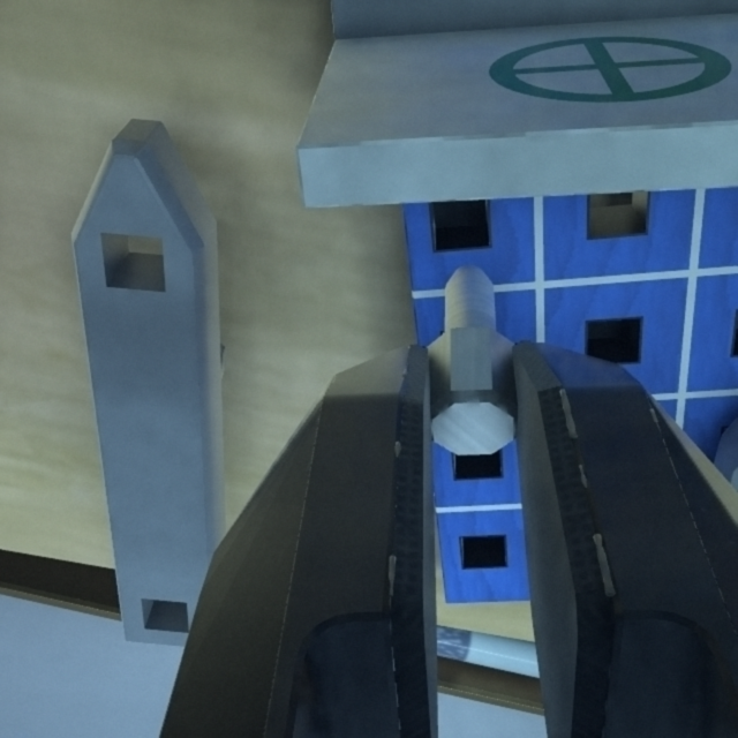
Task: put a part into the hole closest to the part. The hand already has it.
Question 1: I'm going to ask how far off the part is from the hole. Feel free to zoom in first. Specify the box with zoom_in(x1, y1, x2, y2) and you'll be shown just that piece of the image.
zoom_in(280, 150, 580, 450)
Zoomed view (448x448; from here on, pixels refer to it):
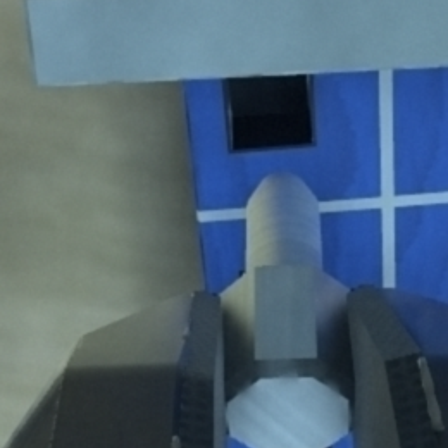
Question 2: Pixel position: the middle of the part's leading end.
x=282, y=188
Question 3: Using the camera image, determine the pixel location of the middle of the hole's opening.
x=269, y=109
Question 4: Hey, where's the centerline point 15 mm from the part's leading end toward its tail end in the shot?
x=285, y=306
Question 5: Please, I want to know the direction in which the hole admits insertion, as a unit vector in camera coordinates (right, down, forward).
[0.06, -0.56, 0.83]
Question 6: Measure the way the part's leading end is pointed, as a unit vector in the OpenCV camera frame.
[0.06, -0.72, 0.70]
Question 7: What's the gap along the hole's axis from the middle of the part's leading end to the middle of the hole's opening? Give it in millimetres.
11 mm
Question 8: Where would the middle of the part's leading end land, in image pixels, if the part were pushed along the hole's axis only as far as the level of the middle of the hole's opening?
x=278, y=135
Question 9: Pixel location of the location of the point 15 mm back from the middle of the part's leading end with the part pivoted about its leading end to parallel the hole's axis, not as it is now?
x=288, y=275
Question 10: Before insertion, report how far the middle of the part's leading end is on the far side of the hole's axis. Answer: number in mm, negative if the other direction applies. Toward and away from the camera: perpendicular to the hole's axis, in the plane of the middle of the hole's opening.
+3
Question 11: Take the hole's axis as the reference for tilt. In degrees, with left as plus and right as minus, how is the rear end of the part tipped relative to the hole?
+1.7°
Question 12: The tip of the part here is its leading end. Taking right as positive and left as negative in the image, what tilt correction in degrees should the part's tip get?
-1.7°
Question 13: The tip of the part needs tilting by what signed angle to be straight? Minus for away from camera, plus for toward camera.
-11.8°
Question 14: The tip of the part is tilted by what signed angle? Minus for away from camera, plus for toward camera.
+11.8°
